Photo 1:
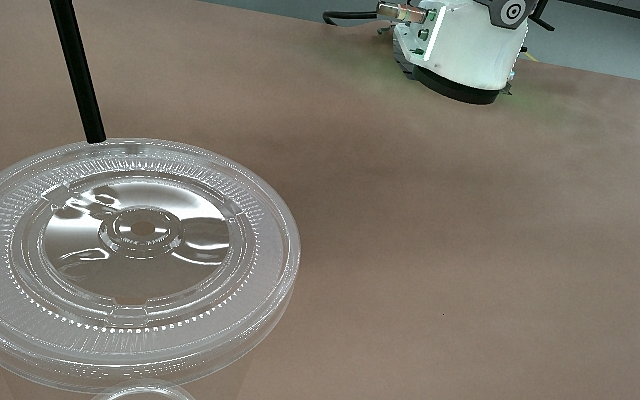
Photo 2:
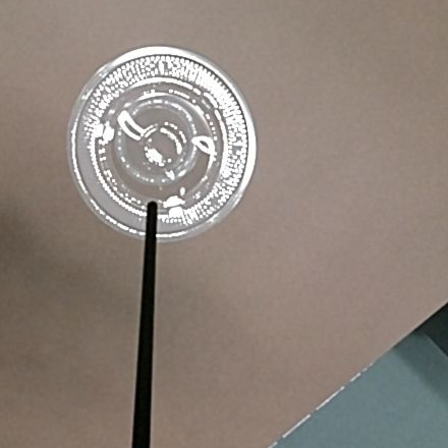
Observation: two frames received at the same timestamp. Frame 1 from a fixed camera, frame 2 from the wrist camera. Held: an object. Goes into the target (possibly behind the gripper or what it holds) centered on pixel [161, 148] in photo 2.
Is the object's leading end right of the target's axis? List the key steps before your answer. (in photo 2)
Leading end at (152, 205), target at (161, 148)
Gap along the axis ≈ 13.3 mm
Pushed straight in, it lands at (152, 202)
Its miss has a component of 9.6 px left
Scale that way ≈ 1.87 px/mm
Offset = 9.6 / 1.87 = 5.1 mm
=> No
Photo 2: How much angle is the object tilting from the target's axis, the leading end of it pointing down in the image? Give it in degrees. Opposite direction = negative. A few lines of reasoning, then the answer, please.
Leading end at (152, 205)
50 mm back along its center line: (149, 261)
If it were straight, that would be at (153, 221)
The difference has a component of 41.6 px down in the image
At about 2.24 px/mm, that's 41.6 / 2.24 = 18.6 mm
Its tail end leans asin(18.6 / 50) = 22° that way, so its leading end points up in the image
=> -22
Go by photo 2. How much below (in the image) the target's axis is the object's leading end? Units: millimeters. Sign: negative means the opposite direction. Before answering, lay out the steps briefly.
Leading end at (152, 205), target at (161, 148)
Gap along the axis ≈ 13.3 mm
Pushed straight in, it lands at (152, 202)
Its miss has a component of 53.9 px down in the image
Scale that way ≈ 1.91 px/mm
Offset = 53.9 / 1.91 = 28.2 mm
=> 28.2
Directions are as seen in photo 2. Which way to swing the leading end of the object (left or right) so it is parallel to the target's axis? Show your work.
Leading end at (152, 205)
50 mm back along its center line: (149, 261)
If it were straight, that would be at (153, 221)
The difference has a component of 3.4 px left
At about 2.27 px/mm, that's 3.4 / 2.27 = 1.5 mm
Its tail end leans asin(1.5 / 50) = 2° that way, so its leading end points right
=> Left
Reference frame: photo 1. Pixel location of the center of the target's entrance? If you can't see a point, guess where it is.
(143, 223)
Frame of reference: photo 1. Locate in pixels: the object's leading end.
(97, 141)
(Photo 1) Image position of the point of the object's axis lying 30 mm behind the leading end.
(71, 43)
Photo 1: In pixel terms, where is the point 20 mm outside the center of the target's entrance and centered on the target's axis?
(144, 171)
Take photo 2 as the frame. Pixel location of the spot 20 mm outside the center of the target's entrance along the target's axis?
(162, 150)
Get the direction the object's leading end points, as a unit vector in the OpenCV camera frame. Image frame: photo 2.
[0.02, -0.63, 0.78]
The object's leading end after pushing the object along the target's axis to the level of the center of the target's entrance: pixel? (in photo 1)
(98, 174)
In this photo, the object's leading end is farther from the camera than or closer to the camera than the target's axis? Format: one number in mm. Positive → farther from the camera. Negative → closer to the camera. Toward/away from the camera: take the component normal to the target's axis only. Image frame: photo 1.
25.5
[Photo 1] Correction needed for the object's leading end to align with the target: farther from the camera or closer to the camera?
Closer
